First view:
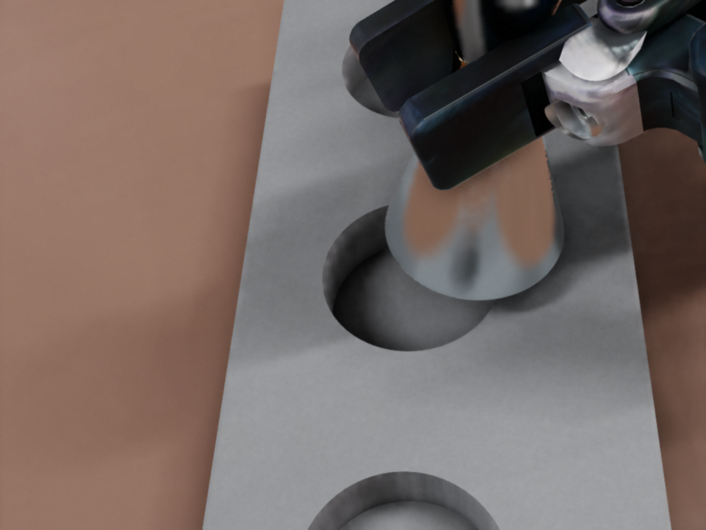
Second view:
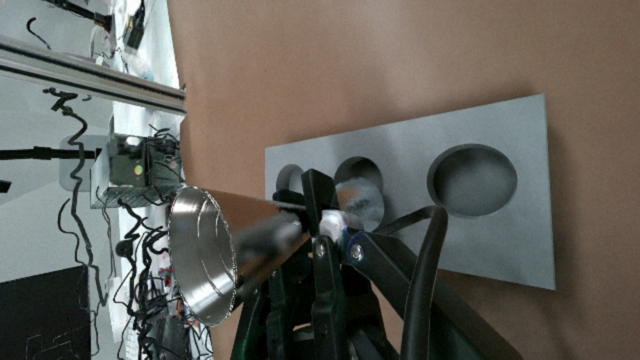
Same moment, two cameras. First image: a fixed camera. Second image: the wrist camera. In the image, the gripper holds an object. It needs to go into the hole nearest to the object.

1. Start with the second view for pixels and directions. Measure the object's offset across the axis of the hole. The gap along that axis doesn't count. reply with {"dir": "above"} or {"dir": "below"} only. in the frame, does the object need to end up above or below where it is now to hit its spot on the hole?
{"dir": "above"}

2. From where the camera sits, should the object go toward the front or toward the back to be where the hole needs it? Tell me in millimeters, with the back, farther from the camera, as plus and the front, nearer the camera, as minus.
+4.9 mm

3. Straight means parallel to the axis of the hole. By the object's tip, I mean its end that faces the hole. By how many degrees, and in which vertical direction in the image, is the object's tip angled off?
5° up

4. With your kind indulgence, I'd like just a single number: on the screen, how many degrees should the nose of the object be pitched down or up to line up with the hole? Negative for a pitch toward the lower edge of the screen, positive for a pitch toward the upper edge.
-5°
